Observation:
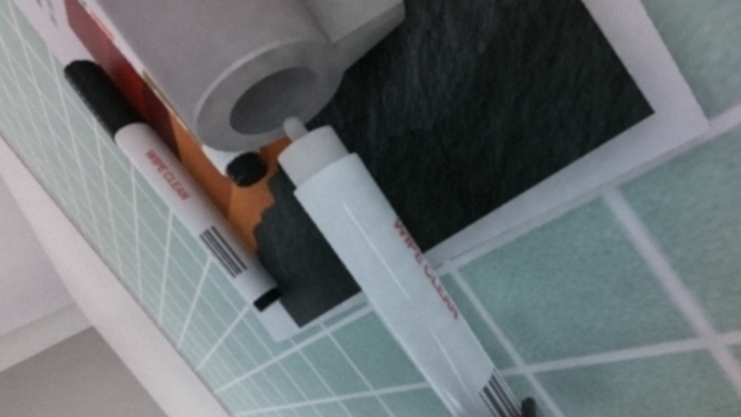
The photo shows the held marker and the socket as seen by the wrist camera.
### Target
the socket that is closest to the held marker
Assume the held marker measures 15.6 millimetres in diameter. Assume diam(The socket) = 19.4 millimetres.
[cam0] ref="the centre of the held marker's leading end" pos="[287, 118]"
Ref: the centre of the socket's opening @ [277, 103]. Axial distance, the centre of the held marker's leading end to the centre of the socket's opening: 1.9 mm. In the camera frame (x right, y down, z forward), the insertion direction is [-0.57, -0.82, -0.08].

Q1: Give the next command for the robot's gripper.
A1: Tilt the held marker's rear end 6.8 degrees toward the viewer, pivoting on its leading end. Shift the held marker 3.4 mm toward the viewer. Then slide it straight in.
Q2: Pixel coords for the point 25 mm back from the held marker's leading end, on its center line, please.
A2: [357, 219]
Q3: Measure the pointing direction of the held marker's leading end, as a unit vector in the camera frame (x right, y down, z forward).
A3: [-0.54, -0.82, -0.20]
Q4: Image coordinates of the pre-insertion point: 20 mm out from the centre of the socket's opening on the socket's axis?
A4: [337, 189]
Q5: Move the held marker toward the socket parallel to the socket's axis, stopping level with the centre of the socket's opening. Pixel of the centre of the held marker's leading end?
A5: [282, 110]
